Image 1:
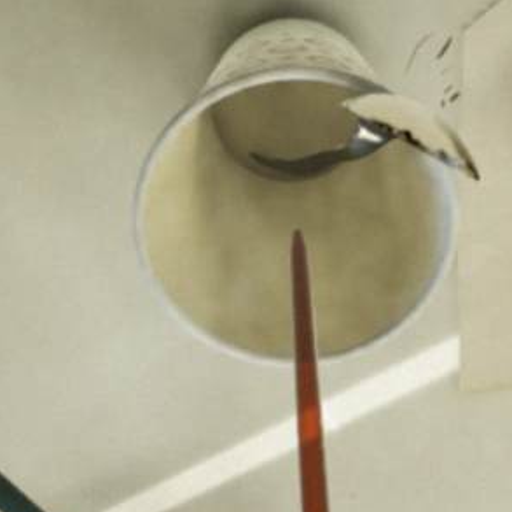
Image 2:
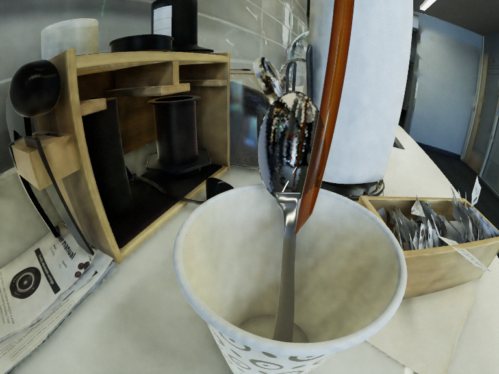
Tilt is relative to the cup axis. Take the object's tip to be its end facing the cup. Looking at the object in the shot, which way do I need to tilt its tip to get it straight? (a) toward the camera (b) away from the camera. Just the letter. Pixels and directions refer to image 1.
b
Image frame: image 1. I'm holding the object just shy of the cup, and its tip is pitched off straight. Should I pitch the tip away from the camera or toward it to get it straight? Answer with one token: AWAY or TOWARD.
AWAY
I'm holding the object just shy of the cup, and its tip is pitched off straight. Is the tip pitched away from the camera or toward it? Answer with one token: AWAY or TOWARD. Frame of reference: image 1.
TOWARD
